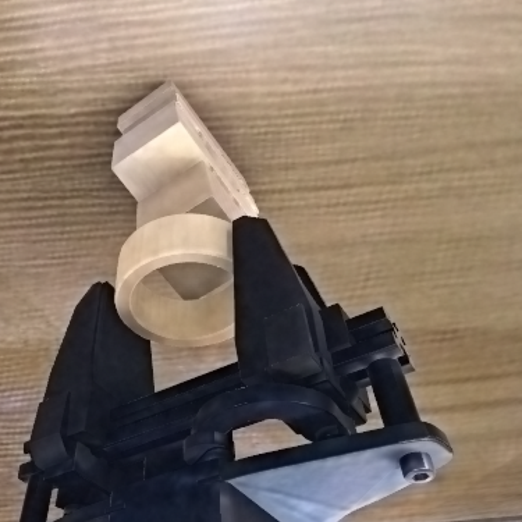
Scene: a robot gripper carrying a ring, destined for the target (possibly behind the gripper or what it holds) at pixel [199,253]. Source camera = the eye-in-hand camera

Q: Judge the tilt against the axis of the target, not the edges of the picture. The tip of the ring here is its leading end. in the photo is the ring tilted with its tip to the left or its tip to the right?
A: right
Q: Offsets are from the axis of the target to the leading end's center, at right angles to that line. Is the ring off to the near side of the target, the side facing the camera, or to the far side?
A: near
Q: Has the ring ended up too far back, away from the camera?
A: No
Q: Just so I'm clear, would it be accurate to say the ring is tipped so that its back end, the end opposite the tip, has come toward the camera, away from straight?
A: No
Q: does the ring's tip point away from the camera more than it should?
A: no
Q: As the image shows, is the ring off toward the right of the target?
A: No
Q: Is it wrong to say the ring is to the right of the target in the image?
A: Yes
